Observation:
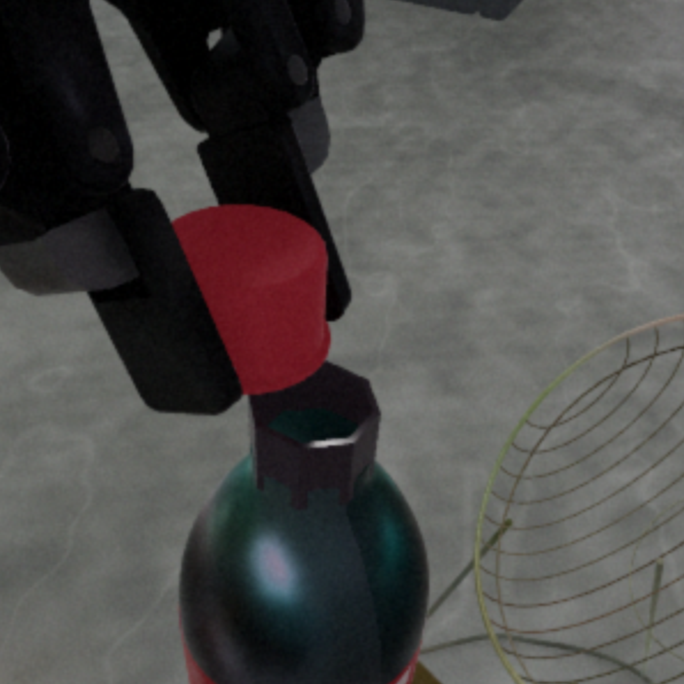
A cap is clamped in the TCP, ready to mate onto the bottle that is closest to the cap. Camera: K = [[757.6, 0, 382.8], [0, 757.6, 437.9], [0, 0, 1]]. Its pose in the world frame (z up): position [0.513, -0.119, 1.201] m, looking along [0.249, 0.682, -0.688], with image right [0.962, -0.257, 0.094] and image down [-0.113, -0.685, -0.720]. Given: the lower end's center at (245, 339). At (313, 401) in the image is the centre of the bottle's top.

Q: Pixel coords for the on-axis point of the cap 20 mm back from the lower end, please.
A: (241, 247)
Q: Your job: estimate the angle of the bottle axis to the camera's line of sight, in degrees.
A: 48.9°
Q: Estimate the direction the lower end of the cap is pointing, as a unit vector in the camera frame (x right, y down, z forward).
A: [-0.09, 0.71, 0.70]
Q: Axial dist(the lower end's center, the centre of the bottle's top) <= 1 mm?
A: No
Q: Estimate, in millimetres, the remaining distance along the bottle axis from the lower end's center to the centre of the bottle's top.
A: 7.6 mm
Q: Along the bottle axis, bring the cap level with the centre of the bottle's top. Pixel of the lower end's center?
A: (246, 370)
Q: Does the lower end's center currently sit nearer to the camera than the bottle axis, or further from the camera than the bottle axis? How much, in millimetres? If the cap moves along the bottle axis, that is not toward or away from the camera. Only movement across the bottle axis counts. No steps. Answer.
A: Further, 9.3 mm
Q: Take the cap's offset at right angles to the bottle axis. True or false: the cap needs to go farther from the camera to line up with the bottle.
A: False
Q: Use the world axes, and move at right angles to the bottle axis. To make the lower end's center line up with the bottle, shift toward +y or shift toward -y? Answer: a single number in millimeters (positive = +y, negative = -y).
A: -11.3
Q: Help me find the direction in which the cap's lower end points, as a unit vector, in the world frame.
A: [0.00, 0.01, -1.00]
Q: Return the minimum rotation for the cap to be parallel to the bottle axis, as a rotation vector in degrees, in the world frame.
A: [-1, 0, 0]
